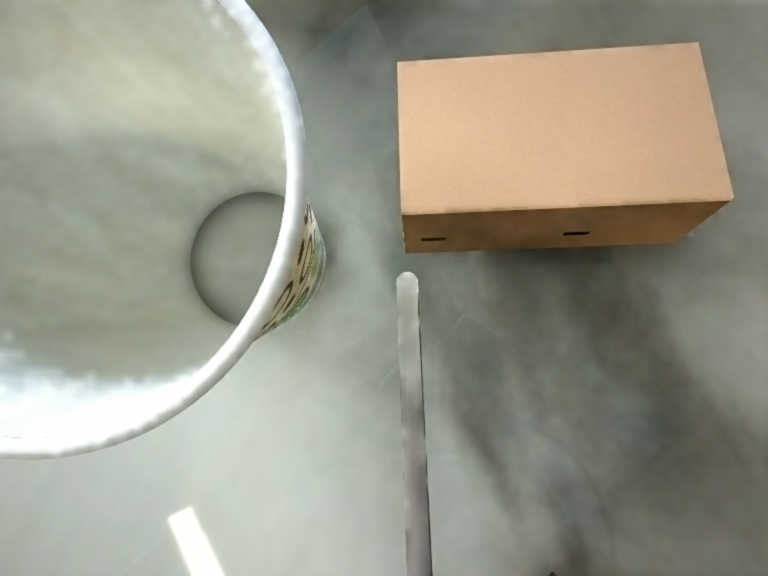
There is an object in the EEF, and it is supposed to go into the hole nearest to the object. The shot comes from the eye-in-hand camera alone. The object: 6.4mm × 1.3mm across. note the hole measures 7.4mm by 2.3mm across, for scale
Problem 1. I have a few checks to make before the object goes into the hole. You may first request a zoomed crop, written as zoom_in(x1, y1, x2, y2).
zoom_in(330, 230, 480, 380)
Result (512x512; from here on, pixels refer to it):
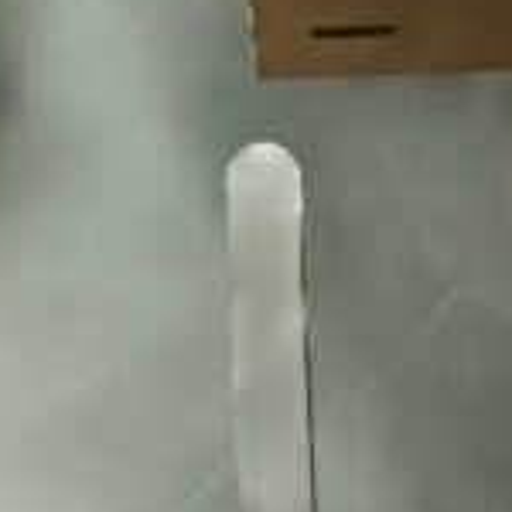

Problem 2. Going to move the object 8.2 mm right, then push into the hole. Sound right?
No. Turn the object 16.3 deg clockwise, as seen from its rear end. Then make that move, and slide it straight in.

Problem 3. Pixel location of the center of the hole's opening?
(352, 32)

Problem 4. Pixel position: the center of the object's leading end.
(261, 144)

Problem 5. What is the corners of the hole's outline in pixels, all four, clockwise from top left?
(309, 28), (395, 25), (394, 35), (309, 38)

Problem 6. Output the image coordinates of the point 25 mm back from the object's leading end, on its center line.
(274, 434)

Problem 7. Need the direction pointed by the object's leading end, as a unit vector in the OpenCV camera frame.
[-0.03, -0.96, 0.29]

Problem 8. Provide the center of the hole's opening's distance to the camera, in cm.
15.2 cm

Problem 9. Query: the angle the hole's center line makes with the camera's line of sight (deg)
68.4 deg

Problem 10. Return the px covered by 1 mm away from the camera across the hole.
4.3

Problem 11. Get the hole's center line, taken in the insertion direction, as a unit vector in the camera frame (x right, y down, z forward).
[-0.01, -0.96, 0.28]

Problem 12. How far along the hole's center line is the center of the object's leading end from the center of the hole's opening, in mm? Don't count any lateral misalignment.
9.9 mm

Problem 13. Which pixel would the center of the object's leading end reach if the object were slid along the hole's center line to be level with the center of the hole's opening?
(258, 36)

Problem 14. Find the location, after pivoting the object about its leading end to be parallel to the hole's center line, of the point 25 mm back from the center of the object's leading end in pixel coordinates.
(269, 435)
